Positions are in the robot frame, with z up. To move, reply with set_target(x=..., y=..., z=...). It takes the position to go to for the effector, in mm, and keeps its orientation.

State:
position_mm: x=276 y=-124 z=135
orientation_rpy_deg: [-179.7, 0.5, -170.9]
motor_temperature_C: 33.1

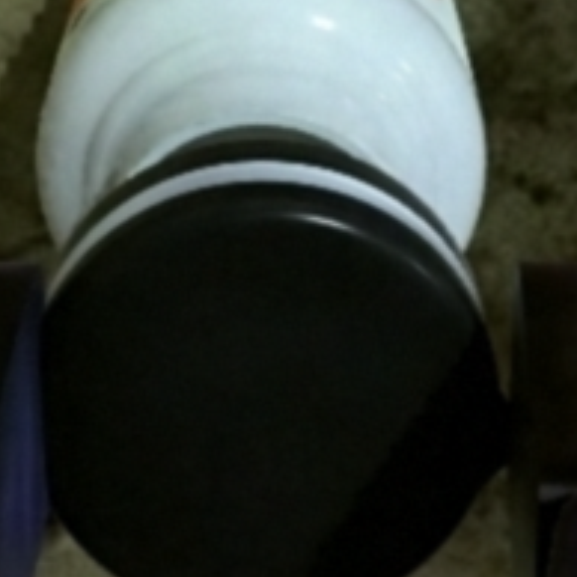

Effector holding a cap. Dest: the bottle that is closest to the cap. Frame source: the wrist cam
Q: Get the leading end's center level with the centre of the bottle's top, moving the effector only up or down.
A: set_target(x=276, y=-124, z=112)
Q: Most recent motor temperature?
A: 33.1 C
